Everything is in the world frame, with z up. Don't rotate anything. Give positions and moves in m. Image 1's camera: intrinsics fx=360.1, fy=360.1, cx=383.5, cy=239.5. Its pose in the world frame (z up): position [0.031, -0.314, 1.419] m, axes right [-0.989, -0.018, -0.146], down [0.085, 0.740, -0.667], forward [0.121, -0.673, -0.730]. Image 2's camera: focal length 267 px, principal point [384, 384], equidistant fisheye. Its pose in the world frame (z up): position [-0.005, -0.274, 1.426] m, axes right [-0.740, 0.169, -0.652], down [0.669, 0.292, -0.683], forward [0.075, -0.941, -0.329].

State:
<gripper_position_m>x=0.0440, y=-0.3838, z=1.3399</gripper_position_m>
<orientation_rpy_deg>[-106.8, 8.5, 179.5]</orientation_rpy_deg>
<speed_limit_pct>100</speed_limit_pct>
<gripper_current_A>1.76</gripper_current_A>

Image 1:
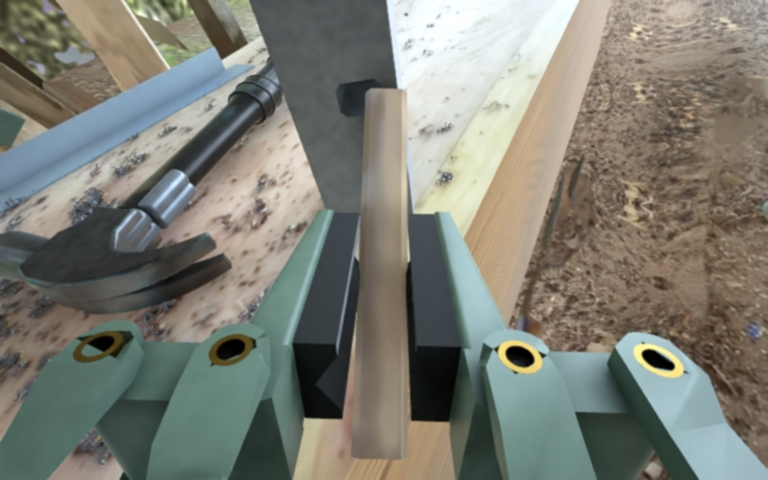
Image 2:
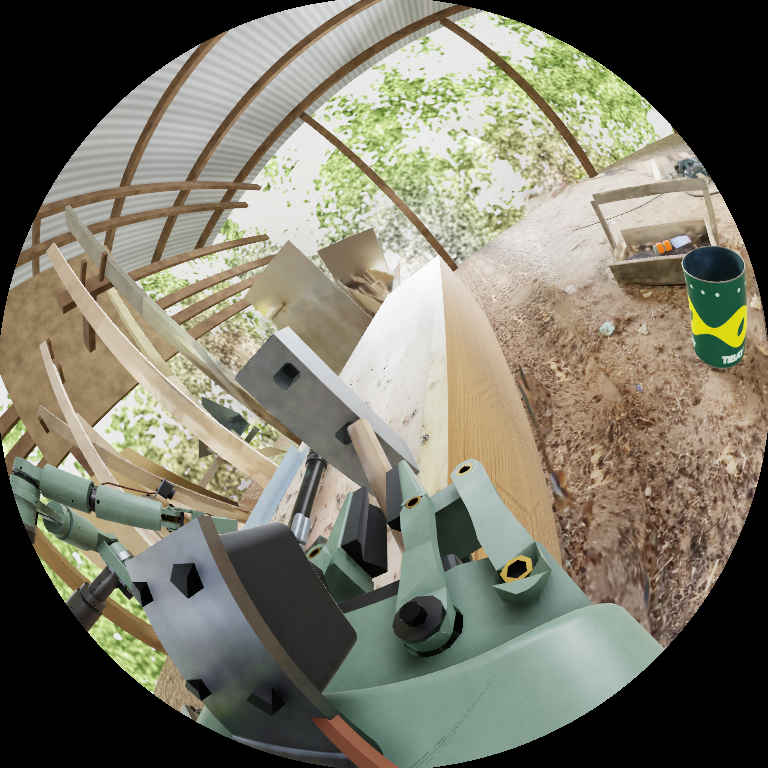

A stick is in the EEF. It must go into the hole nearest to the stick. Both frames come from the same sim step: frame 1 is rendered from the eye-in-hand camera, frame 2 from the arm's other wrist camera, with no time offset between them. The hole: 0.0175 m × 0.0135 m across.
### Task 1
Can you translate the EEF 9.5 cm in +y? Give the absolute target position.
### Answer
x=0.0440, y=-0.2888, z=1.3399

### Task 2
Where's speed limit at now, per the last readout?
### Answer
100%

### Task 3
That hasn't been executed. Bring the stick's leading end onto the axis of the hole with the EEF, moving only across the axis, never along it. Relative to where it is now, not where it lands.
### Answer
x=0.0101, y=0.0000, z=-0.0003
